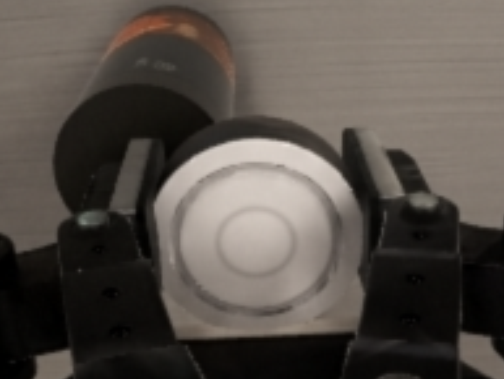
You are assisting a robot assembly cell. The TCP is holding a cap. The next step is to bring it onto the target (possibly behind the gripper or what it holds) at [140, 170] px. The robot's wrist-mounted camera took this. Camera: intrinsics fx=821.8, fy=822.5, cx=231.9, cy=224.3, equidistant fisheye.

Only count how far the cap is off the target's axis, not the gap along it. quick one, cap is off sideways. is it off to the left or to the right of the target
to the right
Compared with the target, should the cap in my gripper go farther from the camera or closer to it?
It should go farther from the camera.
